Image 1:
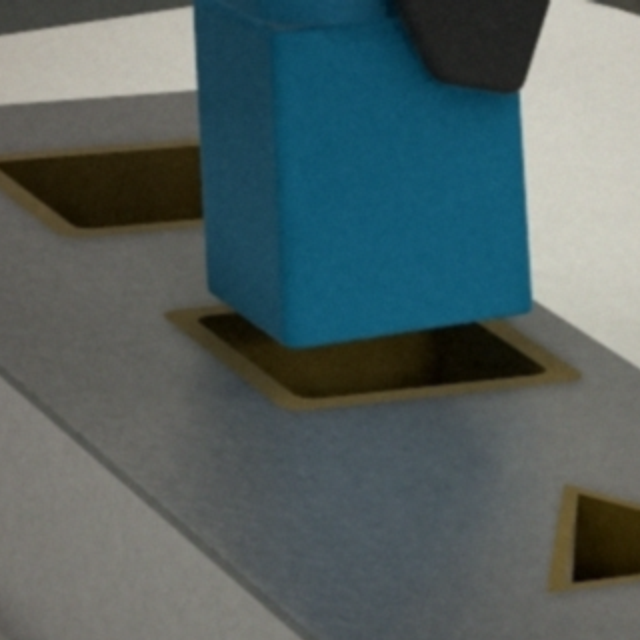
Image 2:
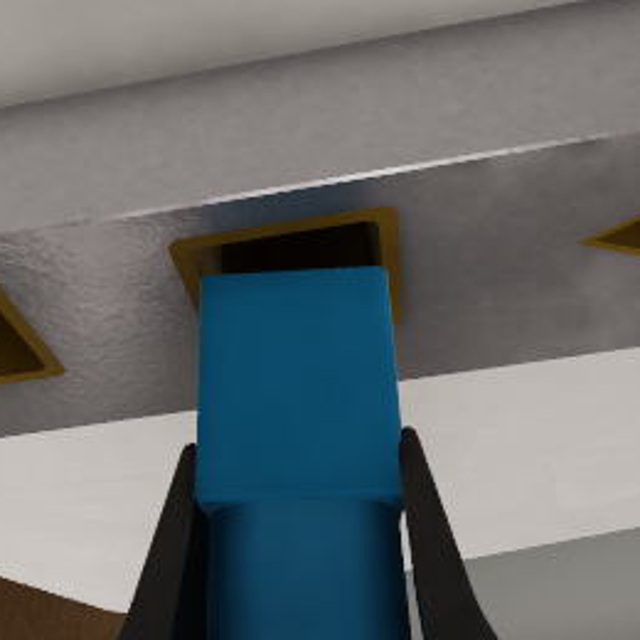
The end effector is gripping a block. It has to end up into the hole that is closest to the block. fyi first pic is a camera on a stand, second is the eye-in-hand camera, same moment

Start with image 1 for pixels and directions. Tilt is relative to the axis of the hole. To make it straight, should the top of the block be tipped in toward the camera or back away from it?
It should be tipped 2 degrees in toward the camera.

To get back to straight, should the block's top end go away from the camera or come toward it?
Toward

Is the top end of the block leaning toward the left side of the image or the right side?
Left side

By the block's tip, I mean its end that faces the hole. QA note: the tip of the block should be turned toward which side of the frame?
Left
